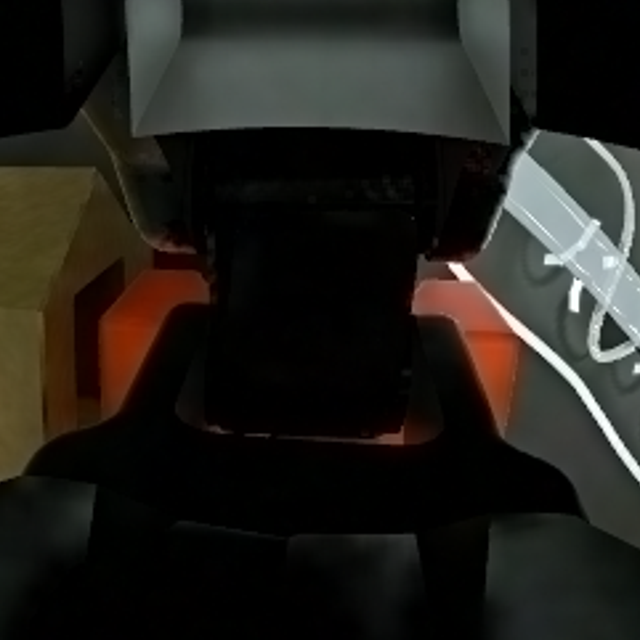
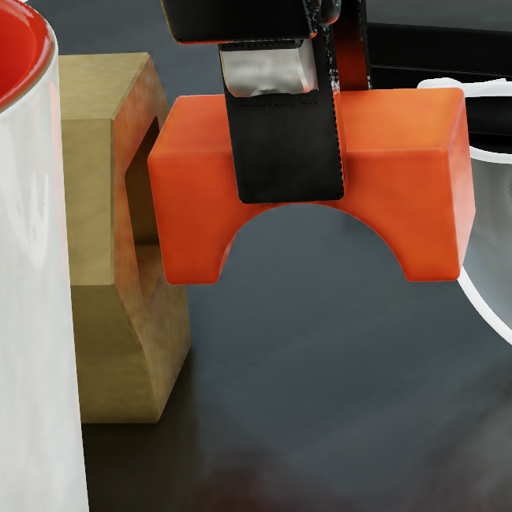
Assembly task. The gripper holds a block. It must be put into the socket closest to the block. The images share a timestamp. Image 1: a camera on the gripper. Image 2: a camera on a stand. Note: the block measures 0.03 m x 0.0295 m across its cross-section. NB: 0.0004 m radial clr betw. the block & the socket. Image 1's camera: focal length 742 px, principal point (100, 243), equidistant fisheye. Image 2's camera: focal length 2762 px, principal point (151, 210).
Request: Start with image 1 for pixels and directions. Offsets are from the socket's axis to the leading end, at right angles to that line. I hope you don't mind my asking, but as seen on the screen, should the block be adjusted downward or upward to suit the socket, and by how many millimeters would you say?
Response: Upward, 2.6 mm
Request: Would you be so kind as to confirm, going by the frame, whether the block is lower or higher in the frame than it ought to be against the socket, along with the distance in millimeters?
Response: Lower, 2.6 mm
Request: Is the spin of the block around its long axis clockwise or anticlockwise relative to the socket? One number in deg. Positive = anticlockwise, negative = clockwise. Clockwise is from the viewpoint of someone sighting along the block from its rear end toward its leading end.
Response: 1
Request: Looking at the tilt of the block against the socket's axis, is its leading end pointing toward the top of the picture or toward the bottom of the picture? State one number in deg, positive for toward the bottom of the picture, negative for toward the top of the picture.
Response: 0
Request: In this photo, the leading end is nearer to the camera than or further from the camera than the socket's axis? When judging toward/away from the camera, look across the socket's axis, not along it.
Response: Nearer
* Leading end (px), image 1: (123, 372)
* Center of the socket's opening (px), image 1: (102, 355)
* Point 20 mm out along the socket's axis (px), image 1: (215, 363)
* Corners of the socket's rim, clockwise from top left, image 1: (73, 295), (123, 254), (125, 400), (78, 471)
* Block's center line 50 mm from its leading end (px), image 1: (422, 389)
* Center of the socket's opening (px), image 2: (150, 210)
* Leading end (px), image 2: (170, 189)
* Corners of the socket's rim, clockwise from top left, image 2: (156, 113), (175, 242), (144, 309), (123, 175)
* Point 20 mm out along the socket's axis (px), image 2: (243, 208)
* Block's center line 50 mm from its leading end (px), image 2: (408, 184)
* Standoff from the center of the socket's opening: 5.1 mm
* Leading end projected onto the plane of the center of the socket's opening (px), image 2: (146, 190)
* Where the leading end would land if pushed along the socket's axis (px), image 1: (94, 370)
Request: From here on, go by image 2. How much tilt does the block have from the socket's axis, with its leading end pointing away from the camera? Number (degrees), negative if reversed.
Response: 0
